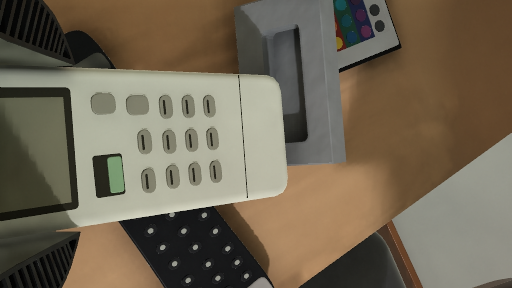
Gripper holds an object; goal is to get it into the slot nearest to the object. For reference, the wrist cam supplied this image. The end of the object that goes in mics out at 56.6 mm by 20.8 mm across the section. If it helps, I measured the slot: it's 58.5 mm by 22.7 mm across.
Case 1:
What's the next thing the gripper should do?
Swing the object's rear end 13.5° nearer to the camera, pivoting on its leading end. Shift the object 25.0 mm toward the top of the picture. Then push it straight in.

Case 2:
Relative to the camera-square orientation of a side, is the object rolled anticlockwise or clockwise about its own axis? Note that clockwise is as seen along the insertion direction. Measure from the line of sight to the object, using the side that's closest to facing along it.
Anticlockwise
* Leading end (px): [272, 135]
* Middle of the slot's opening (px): [284, 84]
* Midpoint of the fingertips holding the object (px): [50, 149]
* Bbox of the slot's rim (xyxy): [260, 22, 308, 144]
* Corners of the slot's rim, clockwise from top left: [260, 31], [298, 22], [308, 141], [270, 144]
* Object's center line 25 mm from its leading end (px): [231, 138]
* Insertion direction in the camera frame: [0.59, -0.05, 0.81]
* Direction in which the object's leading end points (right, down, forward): [0.76, -0.06, 0.64]
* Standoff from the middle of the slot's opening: 10.7 mm
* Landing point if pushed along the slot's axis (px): [284, 134]
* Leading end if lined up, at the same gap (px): [272, 84]
